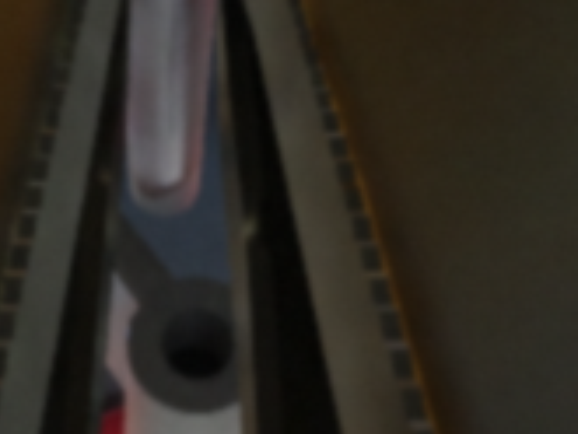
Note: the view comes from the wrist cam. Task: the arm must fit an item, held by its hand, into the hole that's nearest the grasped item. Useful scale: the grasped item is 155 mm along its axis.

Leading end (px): [164, 182]
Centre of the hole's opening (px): [197, 343]
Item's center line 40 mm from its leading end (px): [166, 44]
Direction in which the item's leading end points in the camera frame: [-0.03, 0.48, 0.87]
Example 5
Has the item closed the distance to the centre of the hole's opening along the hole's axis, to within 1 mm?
No
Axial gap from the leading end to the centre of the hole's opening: 21.4 mm
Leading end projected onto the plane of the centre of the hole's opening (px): [159, 274]
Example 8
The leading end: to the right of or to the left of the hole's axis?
Left
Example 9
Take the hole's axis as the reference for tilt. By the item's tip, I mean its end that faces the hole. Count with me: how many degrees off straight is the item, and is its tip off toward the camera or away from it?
12 degrees, away from the camera.
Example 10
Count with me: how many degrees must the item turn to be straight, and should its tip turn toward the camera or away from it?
12 degrees, toward the camera.
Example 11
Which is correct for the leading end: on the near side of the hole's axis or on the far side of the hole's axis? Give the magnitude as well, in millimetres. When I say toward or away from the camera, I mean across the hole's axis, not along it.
Far side, 7.6 mm
